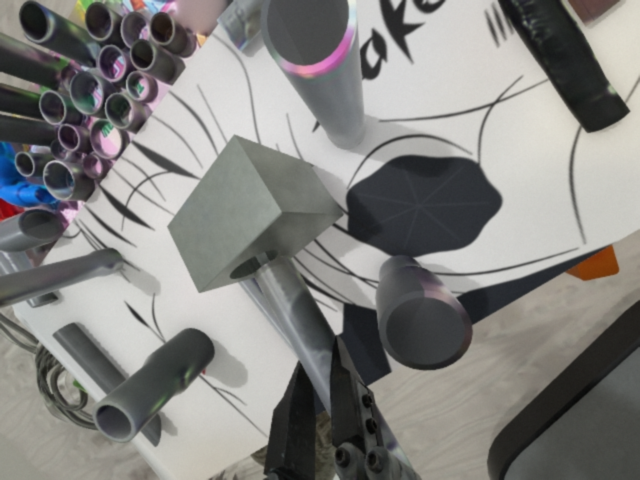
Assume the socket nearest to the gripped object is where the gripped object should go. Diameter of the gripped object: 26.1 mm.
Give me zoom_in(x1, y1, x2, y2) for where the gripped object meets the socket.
zoom_in(230, 210, 440, 420)
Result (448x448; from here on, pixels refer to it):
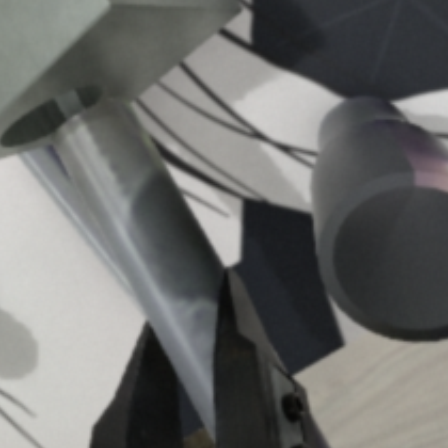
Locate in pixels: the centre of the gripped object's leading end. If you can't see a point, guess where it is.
[89, 118]
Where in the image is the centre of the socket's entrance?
[53, 116]
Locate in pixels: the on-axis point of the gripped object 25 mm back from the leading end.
[129, 190]
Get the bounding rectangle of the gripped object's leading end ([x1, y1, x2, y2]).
[50, 95, 126, 141]
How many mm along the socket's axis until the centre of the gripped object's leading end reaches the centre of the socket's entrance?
1.3 mm
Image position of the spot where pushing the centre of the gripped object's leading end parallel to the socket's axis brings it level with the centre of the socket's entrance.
[87, 115]
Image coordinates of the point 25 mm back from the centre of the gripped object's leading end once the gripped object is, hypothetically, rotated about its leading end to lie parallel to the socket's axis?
[129, 189]
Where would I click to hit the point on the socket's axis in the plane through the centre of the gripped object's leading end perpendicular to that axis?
[55, 120]
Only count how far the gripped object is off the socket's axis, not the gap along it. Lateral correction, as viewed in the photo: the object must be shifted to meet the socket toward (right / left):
Left
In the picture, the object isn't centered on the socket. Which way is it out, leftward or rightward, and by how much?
Rightward, 8.6 mm
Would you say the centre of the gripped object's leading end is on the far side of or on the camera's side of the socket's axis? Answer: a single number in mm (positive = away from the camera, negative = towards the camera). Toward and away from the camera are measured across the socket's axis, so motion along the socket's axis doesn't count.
17.1
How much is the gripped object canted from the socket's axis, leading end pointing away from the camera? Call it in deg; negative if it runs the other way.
-1
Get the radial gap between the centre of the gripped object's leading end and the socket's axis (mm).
19.1
